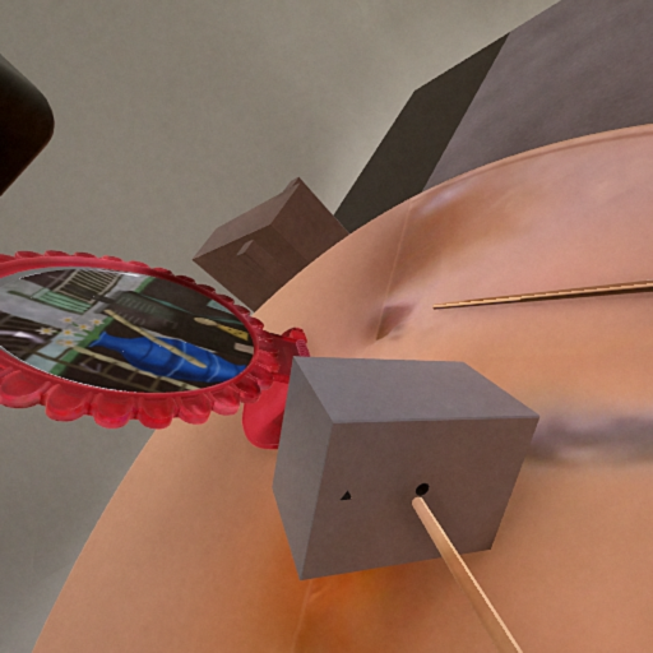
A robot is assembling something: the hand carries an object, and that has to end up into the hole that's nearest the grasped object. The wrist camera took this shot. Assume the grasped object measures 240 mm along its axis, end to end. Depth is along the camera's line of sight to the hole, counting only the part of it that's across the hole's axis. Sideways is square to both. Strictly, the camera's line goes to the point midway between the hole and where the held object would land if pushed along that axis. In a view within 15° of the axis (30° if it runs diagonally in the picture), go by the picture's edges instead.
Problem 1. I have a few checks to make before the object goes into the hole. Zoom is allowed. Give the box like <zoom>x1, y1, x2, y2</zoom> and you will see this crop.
<zoom>350, 450, 490, 590</zoom>
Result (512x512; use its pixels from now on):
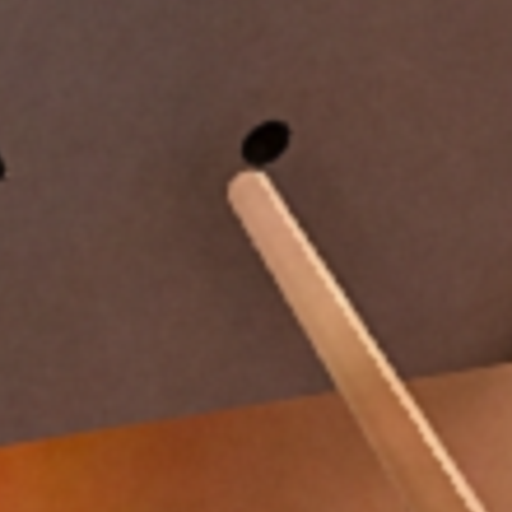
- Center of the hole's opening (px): (266, 143)
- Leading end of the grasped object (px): (248, 190)
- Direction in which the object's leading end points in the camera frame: [-0.17, -0.21, 0.96]
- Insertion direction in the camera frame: [-0.32, -0.35, 0.88]
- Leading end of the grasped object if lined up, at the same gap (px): (291, 177)
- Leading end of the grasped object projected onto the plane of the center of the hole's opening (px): (224, 156)
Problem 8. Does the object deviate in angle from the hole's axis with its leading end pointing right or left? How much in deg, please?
2° right
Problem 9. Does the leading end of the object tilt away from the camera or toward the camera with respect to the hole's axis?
Away
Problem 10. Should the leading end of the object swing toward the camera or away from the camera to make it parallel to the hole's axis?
Toward
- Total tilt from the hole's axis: 12°
